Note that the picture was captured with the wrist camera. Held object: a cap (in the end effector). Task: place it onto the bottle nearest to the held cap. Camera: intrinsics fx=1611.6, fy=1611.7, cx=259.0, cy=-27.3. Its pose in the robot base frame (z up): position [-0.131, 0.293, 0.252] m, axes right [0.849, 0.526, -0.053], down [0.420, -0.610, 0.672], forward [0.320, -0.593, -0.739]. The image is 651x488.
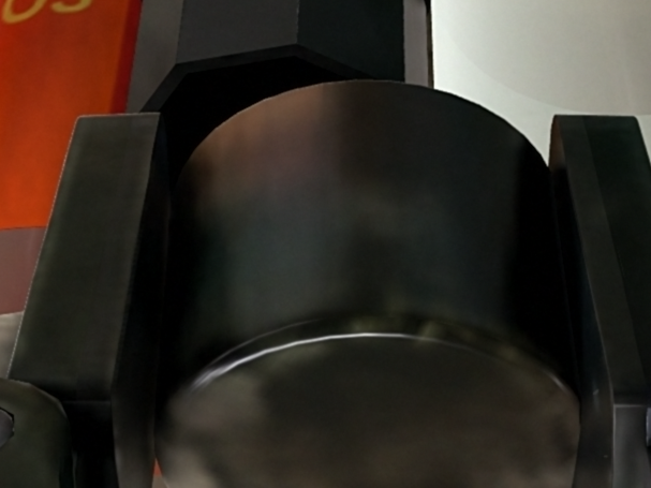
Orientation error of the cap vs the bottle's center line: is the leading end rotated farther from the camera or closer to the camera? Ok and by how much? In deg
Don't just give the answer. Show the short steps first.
Leading end at (364, 218)
20 mm back along its center line: (368, 412)
If it were straight, that would be at (362, 419)
The difference has a component of 6.5 px closer to the camera
At about 7.16 px/mm, that's 6.5 / 7.16 = 0.9 mm
Its back end leans asin(0.9 / 20) = 3° that way, so its leading end points farther from the camera
So: Farther, 3°

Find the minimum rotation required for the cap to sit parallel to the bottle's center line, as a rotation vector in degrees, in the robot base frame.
[3, 0, 0]

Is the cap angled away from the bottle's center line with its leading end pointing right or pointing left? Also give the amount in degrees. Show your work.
Leading end at (364, 218)
20 mm back along its center line: (368, 412)
If it were straight, that would be at (362, 419)
The difference has a component of 4.9 px right
At about 12.89 px/mm, that's 4.9 / 12.89 = 0.4 mm
Its back end leans asin(0.4 / 20) = 1° that way, so its leading end points left
So: Left, 1°

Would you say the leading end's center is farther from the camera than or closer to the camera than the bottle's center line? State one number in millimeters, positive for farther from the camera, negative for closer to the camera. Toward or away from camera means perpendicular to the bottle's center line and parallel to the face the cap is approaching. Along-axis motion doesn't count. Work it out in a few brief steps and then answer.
Leading end at (364, 218), bottle at (276, 151)
Gap along the axis ≈ 7.9 mm
Pushed straight on, it lands at (364, 149)
Its miss has a component of 5.4 px closer to the camera
Scale that way ≈ 7.32 px/mm
Offset = 5.4 / 7.32 = 0.7 mm
So: -0.7

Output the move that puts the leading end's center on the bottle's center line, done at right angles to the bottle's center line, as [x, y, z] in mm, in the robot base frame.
[-6.4, -4.9, 0.0]

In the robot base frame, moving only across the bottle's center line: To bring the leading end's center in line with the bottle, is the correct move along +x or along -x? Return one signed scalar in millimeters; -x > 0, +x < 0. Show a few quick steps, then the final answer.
Move right ≈ -8.0 mm, along [0.85, 0.53, 0.00]
Move farther from the camera ≈ 0.7 mm, along [0.53, -0.85, 0.00]
x: -8.0 × 0.85 + 0.7 × 0.53 = -6.4 mm
So: 6.4

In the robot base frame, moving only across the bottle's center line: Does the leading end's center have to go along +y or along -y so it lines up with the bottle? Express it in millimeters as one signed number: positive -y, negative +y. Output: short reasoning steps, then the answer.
Move right ≈ -8.0 mm, along [0.85, 0.53, 0.00]
Move farther from the camera ≈ 0.7 mm, along [0.53, -0.85, 0.00]
y: -8.0 × 0.53 + 0.7 × -0.85 = -4.8 mm
So: 4.8

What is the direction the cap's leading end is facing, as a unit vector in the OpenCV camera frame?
[0.03, -0.64, 0.77]
